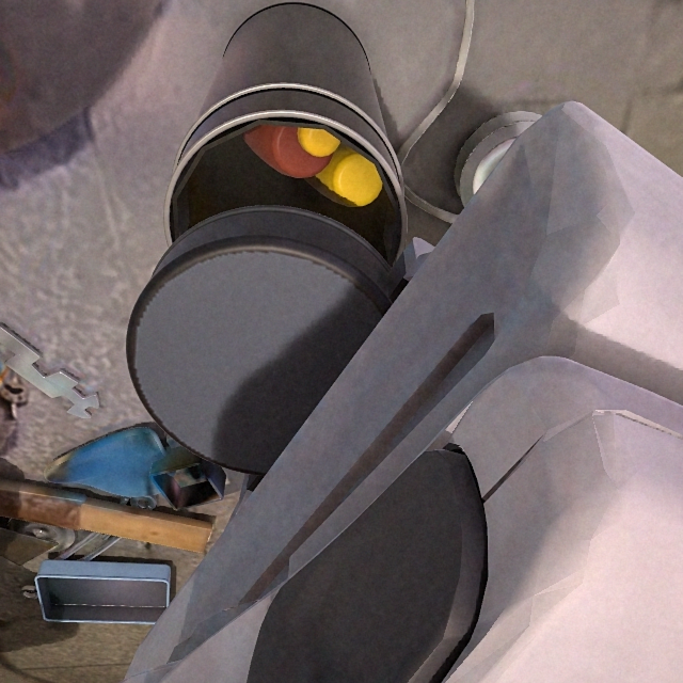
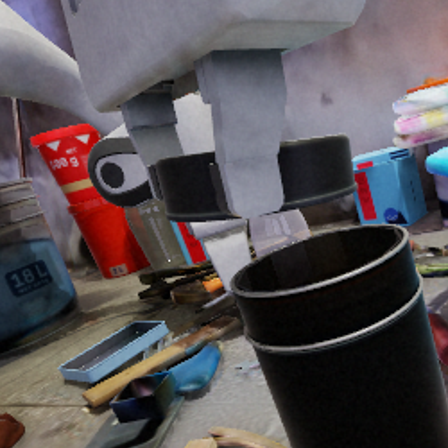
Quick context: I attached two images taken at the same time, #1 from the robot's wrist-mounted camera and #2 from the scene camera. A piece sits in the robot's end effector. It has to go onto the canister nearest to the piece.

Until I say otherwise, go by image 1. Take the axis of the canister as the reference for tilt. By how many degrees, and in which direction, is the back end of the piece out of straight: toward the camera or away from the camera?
5.7°, toward the camera
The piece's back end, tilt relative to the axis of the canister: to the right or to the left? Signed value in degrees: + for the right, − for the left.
-5.2
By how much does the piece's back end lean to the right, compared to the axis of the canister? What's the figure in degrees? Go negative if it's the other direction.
-5.2
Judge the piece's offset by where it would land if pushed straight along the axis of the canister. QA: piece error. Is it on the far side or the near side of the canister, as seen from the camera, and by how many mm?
Far side, 20.4 mm
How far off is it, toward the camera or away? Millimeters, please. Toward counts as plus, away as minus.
-20.4 mm
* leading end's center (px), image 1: (277, 331)
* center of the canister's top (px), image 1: (286, 233)
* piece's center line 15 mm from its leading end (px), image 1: (271, 357)
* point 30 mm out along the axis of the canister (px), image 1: (283, 282)
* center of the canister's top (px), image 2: (318, 253)
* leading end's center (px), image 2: (265, 201)
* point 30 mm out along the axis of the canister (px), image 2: (298, 186)
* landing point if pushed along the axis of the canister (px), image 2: (283, 256)
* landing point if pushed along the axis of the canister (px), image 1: (280, 286)
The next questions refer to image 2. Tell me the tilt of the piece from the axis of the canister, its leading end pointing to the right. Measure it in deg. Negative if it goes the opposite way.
-7.7
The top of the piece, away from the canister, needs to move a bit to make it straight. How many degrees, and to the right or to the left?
7.7° to the left
